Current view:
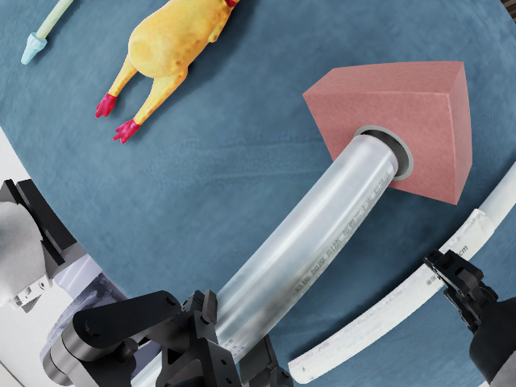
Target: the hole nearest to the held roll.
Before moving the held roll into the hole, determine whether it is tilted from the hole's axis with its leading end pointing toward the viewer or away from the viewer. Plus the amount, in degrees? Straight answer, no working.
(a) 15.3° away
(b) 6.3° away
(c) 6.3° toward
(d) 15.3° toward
c
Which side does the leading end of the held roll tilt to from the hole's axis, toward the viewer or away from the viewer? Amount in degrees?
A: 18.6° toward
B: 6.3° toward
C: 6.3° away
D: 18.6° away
B
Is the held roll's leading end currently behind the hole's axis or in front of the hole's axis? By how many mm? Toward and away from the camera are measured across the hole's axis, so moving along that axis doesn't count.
behind, 0.7 mm
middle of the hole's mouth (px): (382, 154)
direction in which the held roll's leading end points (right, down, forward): [0.67, -0.72, 0.17]
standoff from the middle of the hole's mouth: 3.0 mm
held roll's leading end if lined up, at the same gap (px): (380, 157)
